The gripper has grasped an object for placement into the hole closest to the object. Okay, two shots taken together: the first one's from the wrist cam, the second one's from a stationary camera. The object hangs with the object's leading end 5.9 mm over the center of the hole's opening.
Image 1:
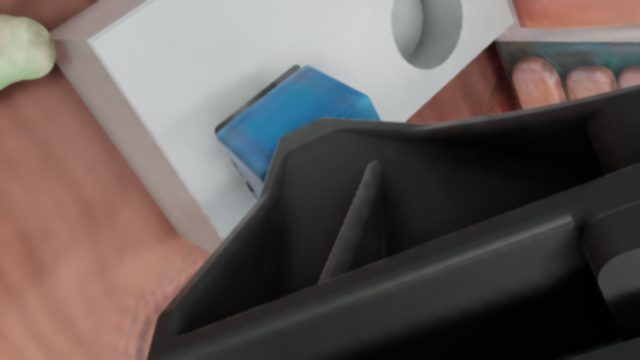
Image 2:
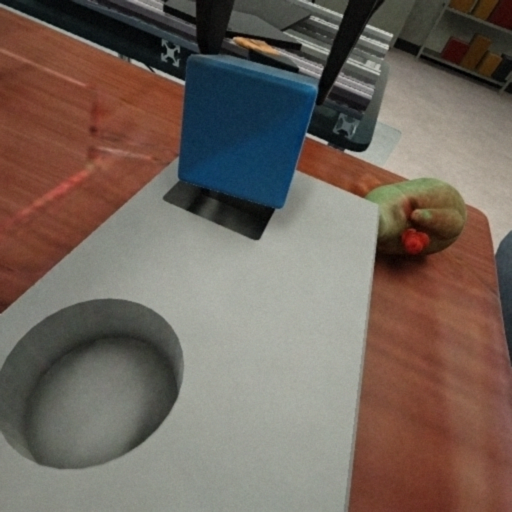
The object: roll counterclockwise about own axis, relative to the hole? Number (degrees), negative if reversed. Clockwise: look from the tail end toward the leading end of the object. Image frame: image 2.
5
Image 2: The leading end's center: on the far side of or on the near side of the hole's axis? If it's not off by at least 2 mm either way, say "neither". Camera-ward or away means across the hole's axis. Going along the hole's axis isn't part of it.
neither
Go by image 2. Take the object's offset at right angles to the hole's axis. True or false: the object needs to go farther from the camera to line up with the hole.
False
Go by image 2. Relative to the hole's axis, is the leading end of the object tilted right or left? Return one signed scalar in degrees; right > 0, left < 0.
3
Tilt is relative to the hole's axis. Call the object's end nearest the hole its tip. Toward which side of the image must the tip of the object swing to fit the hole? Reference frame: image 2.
Left
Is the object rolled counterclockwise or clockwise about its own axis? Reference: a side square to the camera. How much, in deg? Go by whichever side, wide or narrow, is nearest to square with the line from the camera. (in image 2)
10° clockwise
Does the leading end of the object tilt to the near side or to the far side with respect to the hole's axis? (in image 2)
near side
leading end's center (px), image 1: (287, 140)
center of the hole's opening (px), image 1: (283, 141)
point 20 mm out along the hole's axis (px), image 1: (325, 151)
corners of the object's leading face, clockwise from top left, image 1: (212, 133), (306, 61), (354, 146), (270, 214)
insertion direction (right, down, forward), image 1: [-0.59, -0.17, 0.79]
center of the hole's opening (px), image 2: (229, 192)
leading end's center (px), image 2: (241, 178)
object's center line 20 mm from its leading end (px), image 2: (254, 112)
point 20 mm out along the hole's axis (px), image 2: (242, 136)
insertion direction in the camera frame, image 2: [-0.24, 0.65, 0.72]
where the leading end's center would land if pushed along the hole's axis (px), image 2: (237, 193)
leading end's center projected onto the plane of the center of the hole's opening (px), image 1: (275, 137)
